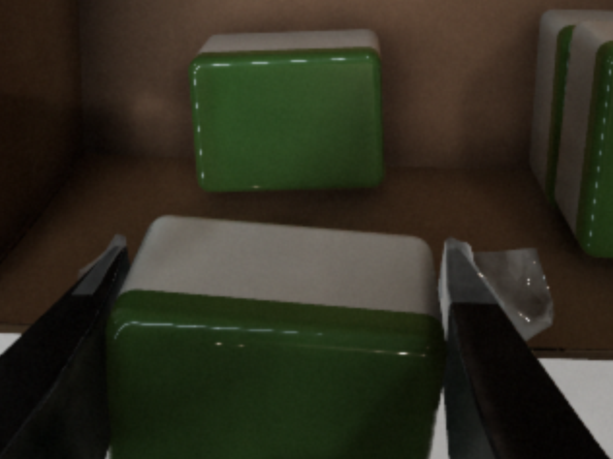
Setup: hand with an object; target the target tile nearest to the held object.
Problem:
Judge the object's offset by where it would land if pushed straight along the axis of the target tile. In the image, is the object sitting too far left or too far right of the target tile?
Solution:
Right

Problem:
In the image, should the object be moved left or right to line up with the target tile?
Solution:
Left

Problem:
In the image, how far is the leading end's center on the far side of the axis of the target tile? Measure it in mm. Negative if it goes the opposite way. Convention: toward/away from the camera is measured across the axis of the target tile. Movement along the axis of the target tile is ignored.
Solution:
9.1

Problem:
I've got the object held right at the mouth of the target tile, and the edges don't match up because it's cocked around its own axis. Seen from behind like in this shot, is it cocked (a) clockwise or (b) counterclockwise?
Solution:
a

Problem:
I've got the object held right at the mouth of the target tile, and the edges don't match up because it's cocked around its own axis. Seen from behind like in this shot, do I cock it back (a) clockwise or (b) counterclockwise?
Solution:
b

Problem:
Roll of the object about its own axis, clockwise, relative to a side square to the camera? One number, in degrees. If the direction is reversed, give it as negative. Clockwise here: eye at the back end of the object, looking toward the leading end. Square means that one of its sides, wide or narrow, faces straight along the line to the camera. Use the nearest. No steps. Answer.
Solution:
-2

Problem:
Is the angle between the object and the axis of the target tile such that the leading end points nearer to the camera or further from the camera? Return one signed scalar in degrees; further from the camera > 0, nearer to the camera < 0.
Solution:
-6

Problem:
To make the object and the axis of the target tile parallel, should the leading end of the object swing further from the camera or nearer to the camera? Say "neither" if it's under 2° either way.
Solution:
Further

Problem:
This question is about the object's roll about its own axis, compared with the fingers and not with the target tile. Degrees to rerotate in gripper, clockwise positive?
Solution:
-6°

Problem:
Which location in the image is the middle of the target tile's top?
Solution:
(287, 126)

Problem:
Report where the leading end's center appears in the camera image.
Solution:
(285, 303)

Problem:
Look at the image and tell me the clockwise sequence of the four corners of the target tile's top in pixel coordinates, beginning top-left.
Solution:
(186, 60), (381, 55), (384, 190), (196, 194)

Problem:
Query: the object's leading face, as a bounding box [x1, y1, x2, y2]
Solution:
[151, 207, 431, 392]

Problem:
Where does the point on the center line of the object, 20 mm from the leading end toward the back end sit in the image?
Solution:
(270, 421)

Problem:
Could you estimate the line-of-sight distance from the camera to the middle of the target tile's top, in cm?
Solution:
15.7 cm

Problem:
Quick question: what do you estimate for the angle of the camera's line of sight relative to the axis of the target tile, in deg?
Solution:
25°

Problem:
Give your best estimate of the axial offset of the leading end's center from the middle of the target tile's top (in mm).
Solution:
45.2 mm

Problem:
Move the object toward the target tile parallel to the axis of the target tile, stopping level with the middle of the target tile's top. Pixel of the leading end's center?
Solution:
(306, 168)

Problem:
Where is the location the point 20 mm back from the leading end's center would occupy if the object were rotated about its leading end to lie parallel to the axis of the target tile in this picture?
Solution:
(270, 407)
